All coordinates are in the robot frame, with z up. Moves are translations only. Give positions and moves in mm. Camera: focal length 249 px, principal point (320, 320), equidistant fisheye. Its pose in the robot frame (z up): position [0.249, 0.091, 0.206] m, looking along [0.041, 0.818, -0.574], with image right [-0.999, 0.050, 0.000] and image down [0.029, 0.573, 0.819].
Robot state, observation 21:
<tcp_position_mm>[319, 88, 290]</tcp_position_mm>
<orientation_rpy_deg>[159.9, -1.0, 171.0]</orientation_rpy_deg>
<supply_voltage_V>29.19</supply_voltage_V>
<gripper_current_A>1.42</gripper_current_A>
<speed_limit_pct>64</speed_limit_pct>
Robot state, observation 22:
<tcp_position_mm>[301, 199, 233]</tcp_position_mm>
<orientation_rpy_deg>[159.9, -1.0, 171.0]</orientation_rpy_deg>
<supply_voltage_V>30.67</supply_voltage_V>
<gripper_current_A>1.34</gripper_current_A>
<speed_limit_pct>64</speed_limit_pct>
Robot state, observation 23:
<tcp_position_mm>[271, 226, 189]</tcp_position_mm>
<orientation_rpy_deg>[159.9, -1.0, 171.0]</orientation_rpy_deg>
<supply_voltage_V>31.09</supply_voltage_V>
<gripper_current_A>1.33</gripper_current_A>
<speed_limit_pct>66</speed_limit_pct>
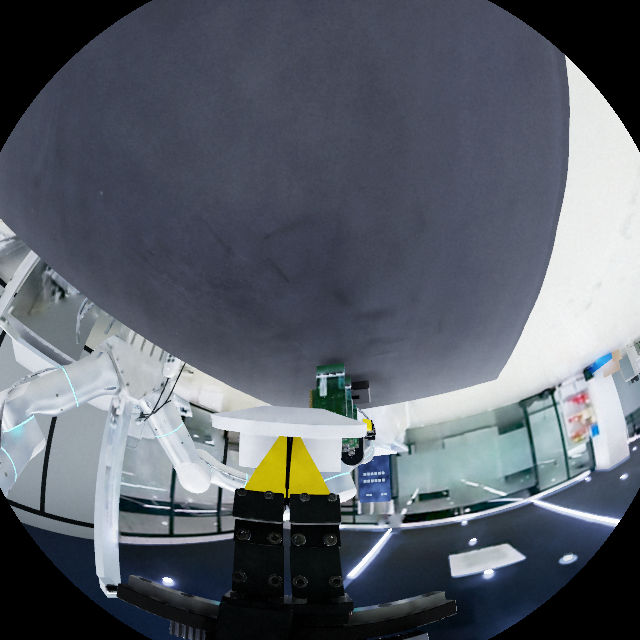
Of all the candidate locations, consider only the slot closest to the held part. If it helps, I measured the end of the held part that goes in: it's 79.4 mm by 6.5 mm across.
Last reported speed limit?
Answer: 66%

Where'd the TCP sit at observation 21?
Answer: [319, 88, 290]

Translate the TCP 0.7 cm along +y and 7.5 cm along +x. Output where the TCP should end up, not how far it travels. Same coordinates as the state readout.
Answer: [346, 233, 189]
